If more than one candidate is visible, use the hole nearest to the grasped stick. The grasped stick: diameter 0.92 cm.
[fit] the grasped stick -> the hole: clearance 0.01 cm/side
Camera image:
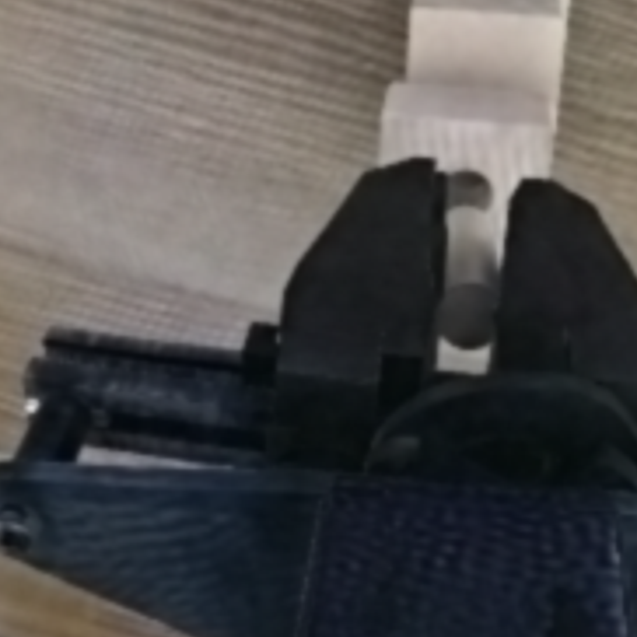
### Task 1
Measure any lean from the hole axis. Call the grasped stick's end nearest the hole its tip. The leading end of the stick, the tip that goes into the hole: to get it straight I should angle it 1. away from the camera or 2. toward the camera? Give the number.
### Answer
2
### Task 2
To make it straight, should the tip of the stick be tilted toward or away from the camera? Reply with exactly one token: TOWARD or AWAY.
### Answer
TOWARD
